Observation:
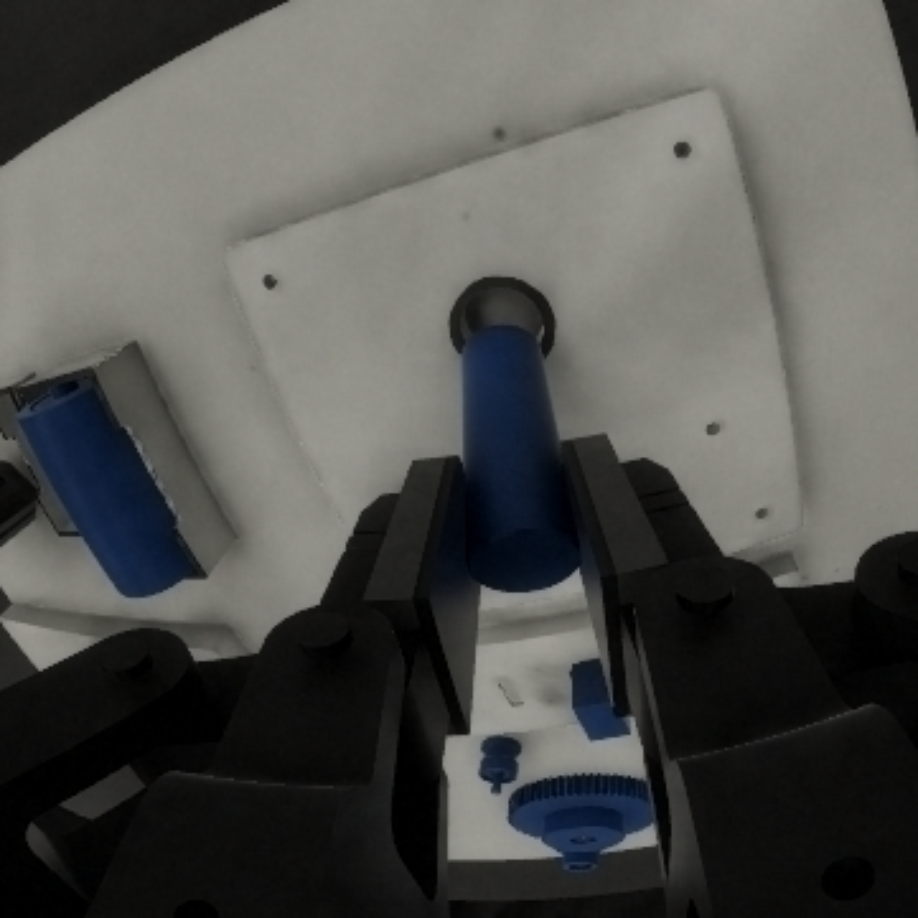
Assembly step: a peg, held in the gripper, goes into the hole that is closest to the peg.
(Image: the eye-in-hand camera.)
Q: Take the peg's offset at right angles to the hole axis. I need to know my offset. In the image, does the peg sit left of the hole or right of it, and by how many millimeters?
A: Right of it, 1.3 mm
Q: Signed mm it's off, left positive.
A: -1.3 mm
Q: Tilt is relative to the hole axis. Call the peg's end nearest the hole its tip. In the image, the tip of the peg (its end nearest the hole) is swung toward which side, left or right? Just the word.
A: left
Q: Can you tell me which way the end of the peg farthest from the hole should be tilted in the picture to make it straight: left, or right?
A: Left
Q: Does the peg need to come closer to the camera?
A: Yes.
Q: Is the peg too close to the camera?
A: No.
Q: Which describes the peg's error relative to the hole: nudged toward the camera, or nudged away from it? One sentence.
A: It's nudged away from the camera.
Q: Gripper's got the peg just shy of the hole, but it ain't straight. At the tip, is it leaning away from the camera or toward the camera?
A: Toward
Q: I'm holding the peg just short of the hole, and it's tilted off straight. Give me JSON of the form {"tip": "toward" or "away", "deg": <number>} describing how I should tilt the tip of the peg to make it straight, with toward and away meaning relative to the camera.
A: {"tip": "away", "deg": 12}
